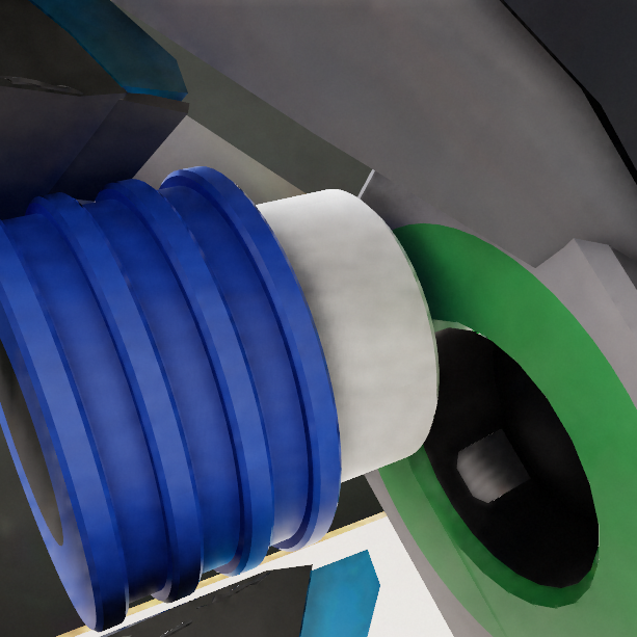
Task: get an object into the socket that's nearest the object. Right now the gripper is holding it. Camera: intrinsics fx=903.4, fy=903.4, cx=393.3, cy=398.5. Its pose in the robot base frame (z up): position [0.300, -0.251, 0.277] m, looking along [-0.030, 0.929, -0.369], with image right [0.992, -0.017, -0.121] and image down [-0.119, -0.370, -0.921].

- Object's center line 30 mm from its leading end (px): (111, 401)
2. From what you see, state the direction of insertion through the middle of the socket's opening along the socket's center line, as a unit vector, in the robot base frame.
[0.84, 0.54, 0.11]
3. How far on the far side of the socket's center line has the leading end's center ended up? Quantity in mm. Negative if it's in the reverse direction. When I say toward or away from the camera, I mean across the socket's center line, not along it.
2.6
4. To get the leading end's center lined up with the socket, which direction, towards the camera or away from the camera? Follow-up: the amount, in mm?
Towards, 2.6 mm
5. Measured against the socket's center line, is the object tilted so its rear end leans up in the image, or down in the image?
Up
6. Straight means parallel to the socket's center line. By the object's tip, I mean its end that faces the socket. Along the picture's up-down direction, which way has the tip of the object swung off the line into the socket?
Downward
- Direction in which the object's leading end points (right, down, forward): [0.84, -0.29, 0.46]
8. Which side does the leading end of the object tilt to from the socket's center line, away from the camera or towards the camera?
Away
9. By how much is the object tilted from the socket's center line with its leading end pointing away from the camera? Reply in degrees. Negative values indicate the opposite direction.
2
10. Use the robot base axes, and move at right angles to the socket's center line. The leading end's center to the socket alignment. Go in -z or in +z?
-z
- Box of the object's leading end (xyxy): [300, 187, 444, 455]
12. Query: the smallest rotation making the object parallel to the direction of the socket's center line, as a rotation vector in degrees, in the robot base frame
[3, -5, 2]
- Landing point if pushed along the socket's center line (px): (396, 311)
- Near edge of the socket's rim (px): (568, 440)
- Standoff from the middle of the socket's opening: 4.6 mm
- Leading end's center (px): (364, 326)
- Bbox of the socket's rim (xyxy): [396, 326, 595, 597]
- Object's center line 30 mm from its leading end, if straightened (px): (123, 432)
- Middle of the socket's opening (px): (485, 464)
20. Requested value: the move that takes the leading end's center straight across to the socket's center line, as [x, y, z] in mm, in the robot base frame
[8.1, -9.2, -16.8]
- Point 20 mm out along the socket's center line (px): (341, 545)
